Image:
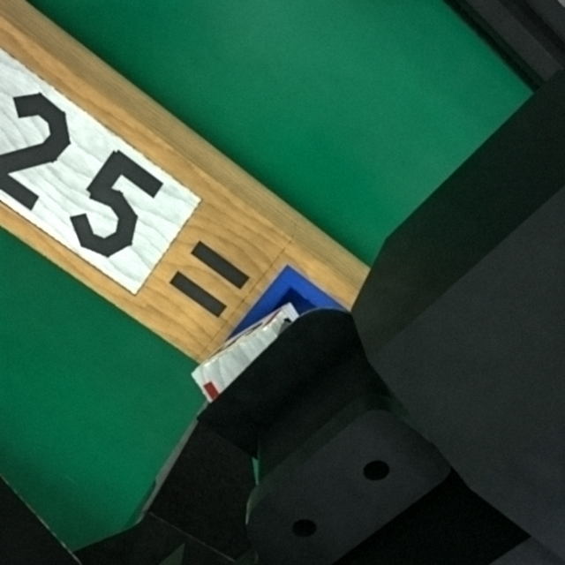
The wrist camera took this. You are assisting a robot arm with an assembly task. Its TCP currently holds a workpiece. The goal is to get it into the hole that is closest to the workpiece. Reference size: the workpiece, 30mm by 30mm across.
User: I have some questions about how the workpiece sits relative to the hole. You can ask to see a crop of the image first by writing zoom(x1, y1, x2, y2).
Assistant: zoom(120, 170, 410, 460)
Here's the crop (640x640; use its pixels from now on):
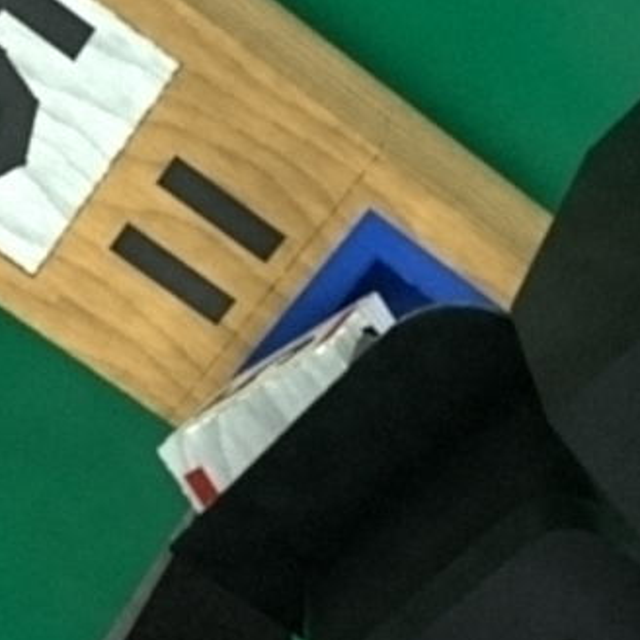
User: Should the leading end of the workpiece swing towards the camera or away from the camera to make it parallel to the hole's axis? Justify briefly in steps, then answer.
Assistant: Leading end at [351, 415]
10 mm back along its center line: [336, 437]
If it were straight, that would be at [345, 446]
The difference has a component of 7.3 px towards the camera
At about 5.77 px/mm, that's 7.3 / 5.77 = 1.3 mm
Its back end leans asin(1.3 / 10) = 7° that way, so its leading end points away from the camera
Final answer: towards
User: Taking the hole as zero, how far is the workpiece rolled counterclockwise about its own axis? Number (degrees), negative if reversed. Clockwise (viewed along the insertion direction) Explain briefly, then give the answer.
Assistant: Across its leading end, its midline runs from [299, 337] to [401, 491]
Matched to the hole, that would run from [280, 355] to [422, 475]
So it's rolled about 18° clockwise
Final answer: -18
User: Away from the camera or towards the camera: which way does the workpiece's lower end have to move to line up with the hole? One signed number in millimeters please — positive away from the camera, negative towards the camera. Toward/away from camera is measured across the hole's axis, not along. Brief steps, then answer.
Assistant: Leading end at [351, 415], hole at [394, 386]
Gap along the axis ≈ 5.7 mm
Pushed straight in, it lands at [354, 398]
Its miss has a component of 18.1 px away from the camera
Scale that way ≈ 5.4 px/mm
Offset = 18.1 / 5.4 = 3.4 mm
Final answer: -3.4
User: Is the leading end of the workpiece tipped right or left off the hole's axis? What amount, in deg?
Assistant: right, 9°
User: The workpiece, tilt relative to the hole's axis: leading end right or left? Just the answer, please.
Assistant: right
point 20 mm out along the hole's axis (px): [387, 448]
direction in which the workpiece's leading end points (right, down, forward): [0.21, -0.18, 0.96]
